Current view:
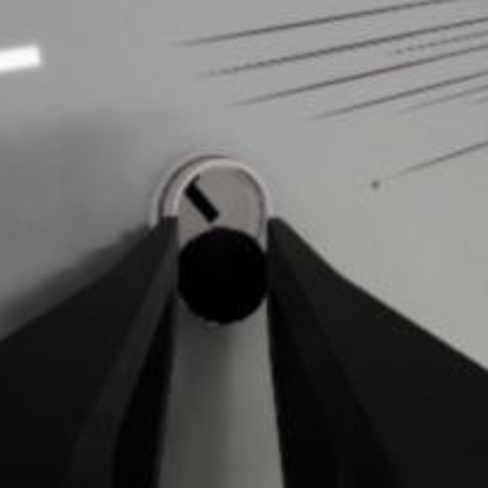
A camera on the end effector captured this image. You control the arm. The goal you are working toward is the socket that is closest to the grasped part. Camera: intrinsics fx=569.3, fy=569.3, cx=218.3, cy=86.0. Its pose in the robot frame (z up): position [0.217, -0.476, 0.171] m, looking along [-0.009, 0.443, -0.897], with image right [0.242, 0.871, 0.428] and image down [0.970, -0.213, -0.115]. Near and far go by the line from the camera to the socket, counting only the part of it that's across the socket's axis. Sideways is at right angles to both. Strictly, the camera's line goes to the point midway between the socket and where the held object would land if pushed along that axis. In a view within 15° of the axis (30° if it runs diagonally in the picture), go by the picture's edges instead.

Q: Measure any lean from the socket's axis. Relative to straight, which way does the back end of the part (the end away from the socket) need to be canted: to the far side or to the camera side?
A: Far side

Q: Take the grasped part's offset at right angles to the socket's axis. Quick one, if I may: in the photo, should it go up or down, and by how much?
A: Up, 11.7 mm

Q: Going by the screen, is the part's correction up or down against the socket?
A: The correction is up on the screen.

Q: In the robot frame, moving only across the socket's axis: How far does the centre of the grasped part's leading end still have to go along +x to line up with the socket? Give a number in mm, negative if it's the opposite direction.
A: -10.4

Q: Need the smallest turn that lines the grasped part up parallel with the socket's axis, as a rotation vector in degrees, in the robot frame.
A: [-24, 8, 0]

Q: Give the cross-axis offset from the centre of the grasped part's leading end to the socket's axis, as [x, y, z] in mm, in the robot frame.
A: [-10.4, 5.5, 0.0]

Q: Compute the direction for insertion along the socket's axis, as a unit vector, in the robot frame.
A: [0.00, 0.00, -1.00]
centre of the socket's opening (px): (223, 215)
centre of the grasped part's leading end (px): (222, 272)
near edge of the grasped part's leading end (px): (178, 256)
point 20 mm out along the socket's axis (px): (268, 224)
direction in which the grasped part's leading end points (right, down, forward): [0.00, 0.15, 0.99]
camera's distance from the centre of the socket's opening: 13.2 cm
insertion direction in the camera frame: [-0.43, 0.12, 0.90]
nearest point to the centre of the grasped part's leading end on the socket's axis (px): (232, 217)
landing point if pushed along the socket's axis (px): (213, 269)
